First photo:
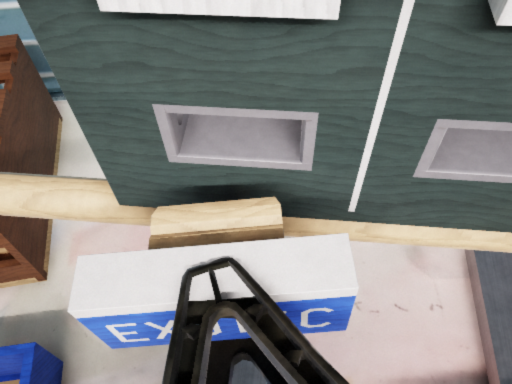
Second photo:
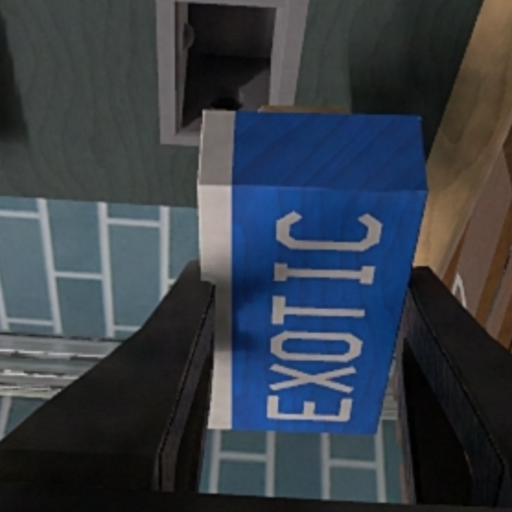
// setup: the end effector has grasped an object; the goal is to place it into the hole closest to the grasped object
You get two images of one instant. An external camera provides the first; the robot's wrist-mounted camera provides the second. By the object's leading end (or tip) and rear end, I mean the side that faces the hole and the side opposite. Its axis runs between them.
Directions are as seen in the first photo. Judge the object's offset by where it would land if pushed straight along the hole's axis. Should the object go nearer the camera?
Yes

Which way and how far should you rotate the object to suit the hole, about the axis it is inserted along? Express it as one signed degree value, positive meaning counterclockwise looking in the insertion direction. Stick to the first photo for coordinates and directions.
-3°

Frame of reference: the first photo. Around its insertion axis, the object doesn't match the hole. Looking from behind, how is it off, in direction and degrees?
Counter-clockwise by 3°

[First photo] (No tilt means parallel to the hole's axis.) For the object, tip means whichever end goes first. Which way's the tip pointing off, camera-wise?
Away from the camera.

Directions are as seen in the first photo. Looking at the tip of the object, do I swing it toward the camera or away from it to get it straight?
Toward

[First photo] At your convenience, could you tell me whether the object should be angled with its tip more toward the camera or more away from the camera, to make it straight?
Toward

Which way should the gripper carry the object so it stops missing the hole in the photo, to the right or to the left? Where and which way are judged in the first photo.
It should carry it to the right.

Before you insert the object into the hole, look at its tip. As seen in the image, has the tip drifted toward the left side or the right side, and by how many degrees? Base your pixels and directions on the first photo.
The left side, 9 degrees

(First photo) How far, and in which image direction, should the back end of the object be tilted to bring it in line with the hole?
9° to the left
